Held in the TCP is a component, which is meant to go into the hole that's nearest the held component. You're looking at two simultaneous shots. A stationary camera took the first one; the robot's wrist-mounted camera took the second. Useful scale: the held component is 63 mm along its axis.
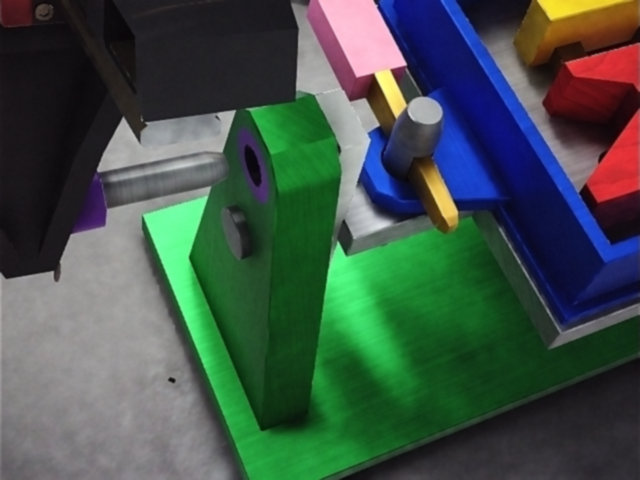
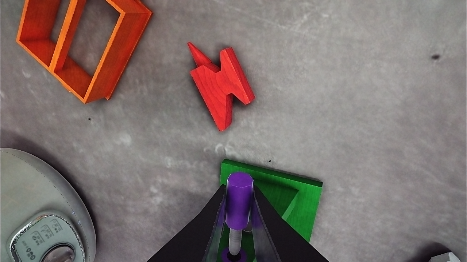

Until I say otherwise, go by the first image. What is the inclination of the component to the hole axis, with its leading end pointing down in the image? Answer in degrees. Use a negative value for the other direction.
5

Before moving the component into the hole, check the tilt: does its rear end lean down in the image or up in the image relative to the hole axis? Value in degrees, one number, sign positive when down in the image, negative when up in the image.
-5

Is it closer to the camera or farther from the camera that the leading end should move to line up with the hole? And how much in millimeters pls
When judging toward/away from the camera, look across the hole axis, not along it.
2.0 mm farther

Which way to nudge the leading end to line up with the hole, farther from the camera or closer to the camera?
Farther

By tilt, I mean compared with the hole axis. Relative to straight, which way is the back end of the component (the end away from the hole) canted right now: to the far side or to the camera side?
Camera side

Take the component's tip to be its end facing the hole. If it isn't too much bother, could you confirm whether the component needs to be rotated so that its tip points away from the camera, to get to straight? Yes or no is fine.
No
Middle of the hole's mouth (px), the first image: (253,165)
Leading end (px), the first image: (224,165)
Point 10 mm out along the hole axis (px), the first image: (212,178)
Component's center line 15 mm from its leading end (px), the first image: (160,178)
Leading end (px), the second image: (234,251)
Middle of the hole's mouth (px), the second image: (234,256)
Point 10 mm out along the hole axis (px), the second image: (234,245)
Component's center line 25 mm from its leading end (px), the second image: (236,225)
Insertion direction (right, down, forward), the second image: [-0.05, 0.92, 0.39]
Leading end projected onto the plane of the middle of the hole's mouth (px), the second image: (233,259)
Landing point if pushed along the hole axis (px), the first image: (253,156)

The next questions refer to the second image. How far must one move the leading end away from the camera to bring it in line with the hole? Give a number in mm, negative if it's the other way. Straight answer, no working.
2.8

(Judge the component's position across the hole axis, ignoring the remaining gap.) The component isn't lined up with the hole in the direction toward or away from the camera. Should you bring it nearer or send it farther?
Farther
